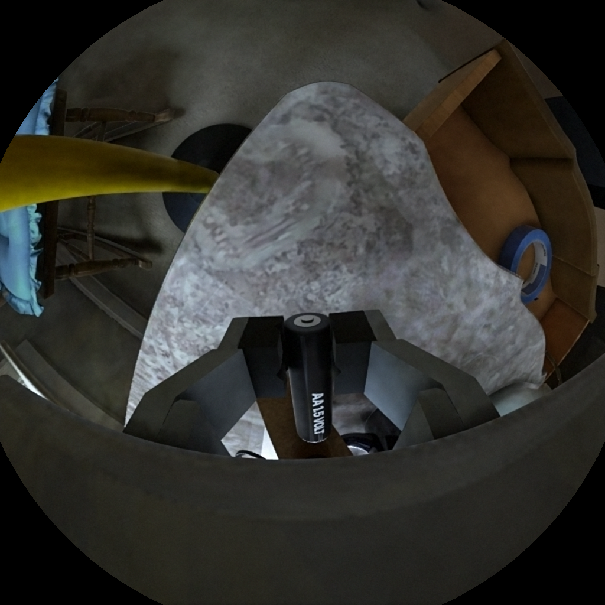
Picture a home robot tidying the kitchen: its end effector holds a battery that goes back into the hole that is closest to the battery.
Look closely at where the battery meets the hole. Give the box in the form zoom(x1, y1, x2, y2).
zoom(260, 310, 450, 500)
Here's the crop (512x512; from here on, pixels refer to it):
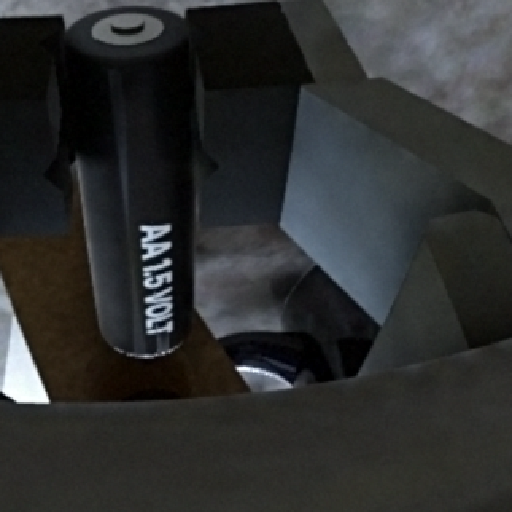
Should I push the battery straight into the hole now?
Not yet. Swing the battery's rear end 6° left and 4° towards the camera, pivoting on its leading end. Move the battery 3.6 mm left and 4.5 mm towards the camera. Then guide it straight in.
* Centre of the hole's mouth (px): (137, 380)
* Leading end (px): (146, 322)
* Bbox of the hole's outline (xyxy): [82, 335, 193, 429]
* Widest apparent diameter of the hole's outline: 112 px
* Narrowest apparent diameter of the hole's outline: 93 px
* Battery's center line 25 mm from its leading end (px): (138, 203)
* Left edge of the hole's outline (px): (82, 392)
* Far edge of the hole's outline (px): (126, 337)
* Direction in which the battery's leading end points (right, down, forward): [0.07, 0.93, 0.35]
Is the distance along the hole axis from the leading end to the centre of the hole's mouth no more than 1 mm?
No
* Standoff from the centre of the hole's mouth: 9.9 mm
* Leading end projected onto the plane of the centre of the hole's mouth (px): (153, 352)
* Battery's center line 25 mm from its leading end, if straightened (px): (122, 217)
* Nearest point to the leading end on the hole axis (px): (128, 352)
